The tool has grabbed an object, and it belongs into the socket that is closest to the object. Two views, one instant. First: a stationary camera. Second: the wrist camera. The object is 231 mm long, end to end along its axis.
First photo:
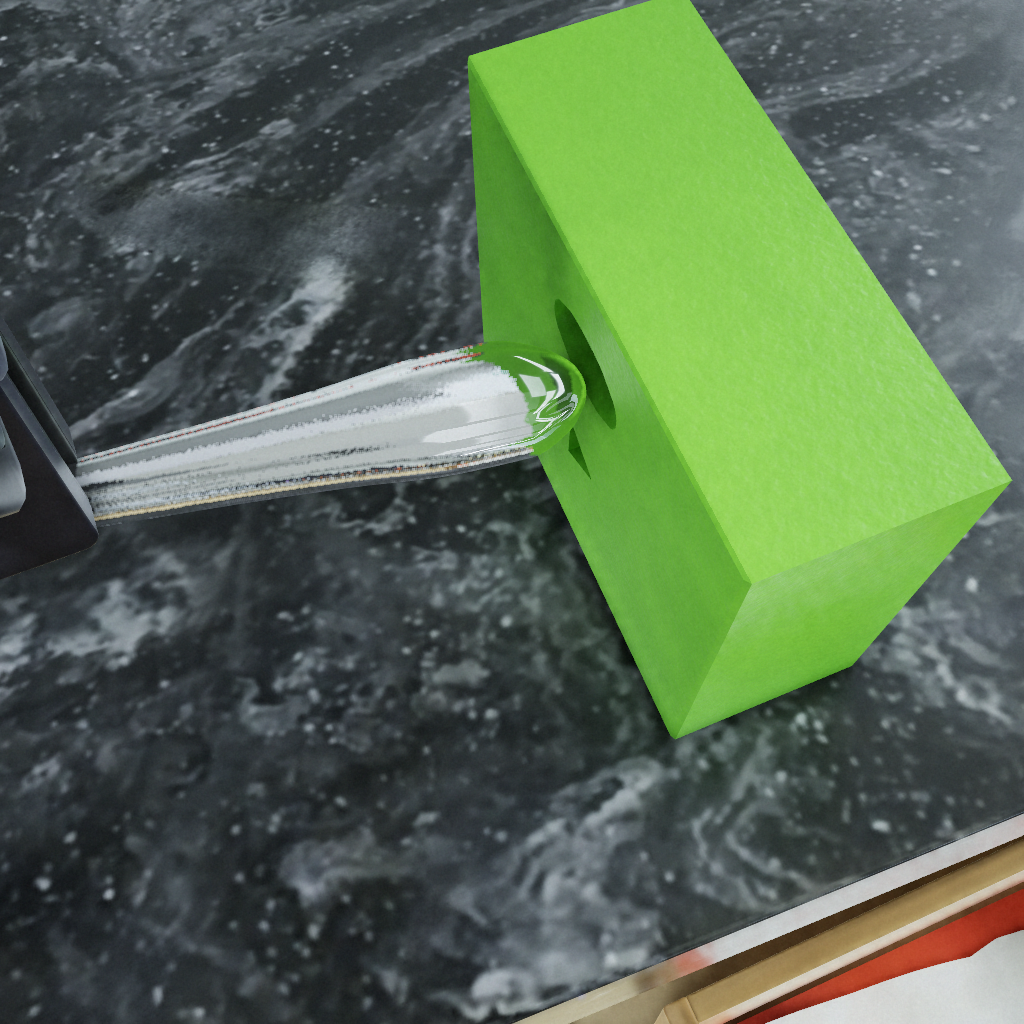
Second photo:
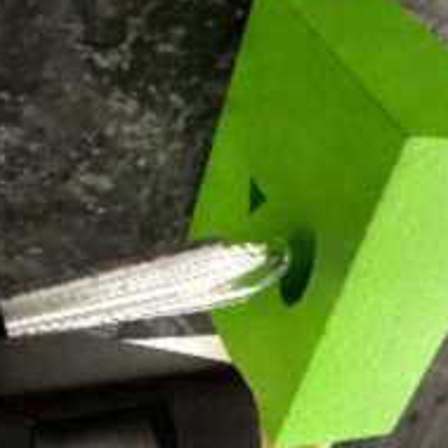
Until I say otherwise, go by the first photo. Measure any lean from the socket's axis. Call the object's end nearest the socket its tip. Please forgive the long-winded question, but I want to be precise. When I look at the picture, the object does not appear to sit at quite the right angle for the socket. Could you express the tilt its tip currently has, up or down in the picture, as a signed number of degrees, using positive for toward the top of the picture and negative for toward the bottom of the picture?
-5.6°
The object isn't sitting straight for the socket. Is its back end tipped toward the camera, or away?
Toward
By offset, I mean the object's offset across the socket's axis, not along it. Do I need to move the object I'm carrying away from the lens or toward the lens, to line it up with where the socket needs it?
I need to move it toward the lens.
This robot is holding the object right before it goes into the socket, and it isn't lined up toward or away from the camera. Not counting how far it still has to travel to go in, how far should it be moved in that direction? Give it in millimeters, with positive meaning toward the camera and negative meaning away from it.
+3 mm
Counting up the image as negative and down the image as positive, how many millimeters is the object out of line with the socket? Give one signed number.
+3 mm
